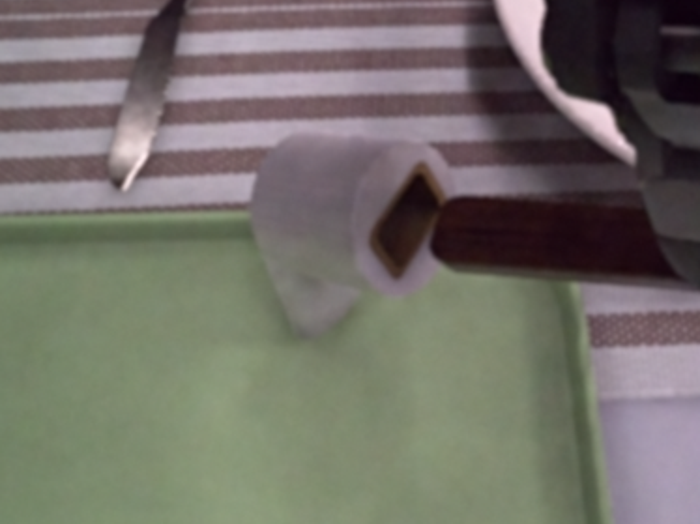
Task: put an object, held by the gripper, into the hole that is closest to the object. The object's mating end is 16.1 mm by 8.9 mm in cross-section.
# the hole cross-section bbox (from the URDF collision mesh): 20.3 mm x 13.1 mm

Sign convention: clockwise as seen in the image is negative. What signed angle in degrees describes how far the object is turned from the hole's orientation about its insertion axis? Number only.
13.8
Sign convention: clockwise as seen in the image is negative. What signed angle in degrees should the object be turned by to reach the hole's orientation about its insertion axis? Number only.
-13.8
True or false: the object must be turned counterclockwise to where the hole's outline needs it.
False
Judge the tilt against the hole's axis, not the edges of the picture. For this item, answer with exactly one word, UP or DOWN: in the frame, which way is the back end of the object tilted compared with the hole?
UP
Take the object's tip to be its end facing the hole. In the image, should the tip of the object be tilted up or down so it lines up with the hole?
up
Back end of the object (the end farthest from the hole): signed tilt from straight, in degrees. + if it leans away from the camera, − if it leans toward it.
3.8°
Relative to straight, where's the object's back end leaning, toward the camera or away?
It's leaning away from the camera.
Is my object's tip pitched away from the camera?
No.
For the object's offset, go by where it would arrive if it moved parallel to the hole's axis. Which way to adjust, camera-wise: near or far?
Near.
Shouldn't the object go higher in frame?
Yes
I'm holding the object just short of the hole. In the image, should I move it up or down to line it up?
up
